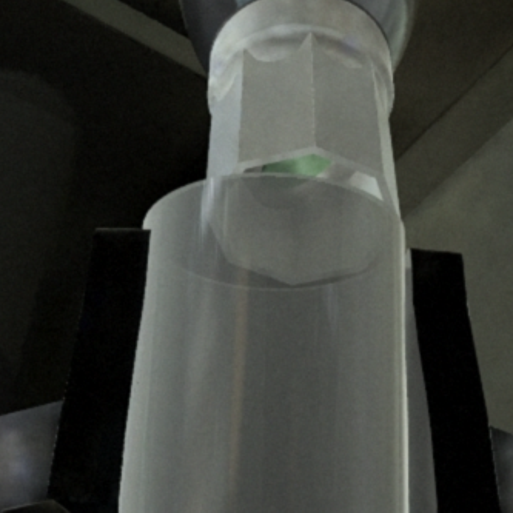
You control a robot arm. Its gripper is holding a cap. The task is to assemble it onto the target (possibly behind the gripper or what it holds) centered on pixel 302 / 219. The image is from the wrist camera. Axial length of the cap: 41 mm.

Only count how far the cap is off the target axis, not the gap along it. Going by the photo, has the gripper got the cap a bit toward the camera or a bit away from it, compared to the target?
A bit toward the camera, 10 mm.
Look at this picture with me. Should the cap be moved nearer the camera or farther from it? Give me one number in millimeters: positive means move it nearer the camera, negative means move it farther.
-10 mm
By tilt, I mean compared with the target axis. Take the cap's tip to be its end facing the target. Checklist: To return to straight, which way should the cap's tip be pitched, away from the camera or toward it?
The tip should be pitched 17° away from the camera.
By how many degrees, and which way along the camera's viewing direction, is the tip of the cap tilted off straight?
17° toward the camera
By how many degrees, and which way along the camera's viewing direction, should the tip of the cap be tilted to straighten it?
17° away from the camera
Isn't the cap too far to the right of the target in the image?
No
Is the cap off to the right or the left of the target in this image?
The left
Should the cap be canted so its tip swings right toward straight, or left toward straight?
Left
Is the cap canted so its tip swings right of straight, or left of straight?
Right
